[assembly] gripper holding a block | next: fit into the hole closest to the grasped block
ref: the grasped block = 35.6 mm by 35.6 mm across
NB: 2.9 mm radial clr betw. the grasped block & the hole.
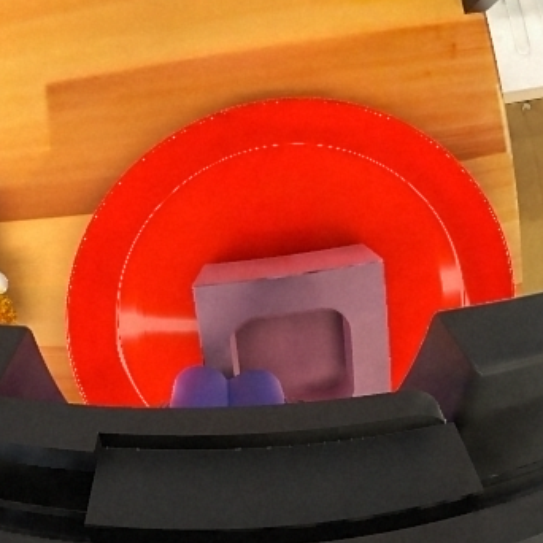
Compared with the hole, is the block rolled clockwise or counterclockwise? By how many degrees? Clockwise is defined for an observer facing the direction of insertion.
Clockwise, 13 deg
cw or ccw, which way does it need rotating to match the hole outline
ccw
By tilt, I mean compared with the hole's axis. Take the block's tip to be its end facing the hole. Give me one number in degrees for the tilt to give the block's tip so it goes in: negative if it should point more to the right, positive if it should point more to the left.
-5°
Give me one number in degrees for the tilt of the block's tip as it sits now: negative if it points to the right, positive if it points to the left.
+5°
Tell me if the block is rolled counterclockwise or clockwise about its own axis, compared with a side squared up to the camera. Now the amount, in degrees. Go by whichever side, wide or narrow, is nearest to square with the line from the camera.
Clockwise, 8 deg
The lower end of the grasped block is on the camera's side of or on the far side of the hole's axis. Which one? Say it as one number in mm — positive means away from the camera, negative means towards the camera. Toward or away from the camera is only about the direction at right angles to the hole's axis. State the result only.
13.7
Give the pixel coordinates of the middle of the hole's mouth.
(293, 367)
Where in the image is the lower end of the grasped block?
(224, 413)
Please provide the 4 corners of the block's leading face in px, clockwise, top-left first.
(176, 362), (284, 369), (270, 459), (168, 452)
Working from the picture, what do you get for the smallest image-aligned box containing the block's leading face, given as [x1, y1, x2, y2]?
[168, 362, 284, 459]
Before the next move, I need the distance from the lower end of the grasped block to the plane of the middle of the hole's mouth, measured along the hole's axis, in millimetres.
9.6 mm
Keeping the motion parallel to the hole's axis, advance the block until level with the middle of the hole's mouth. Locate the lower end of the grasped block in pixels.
(227, 401)
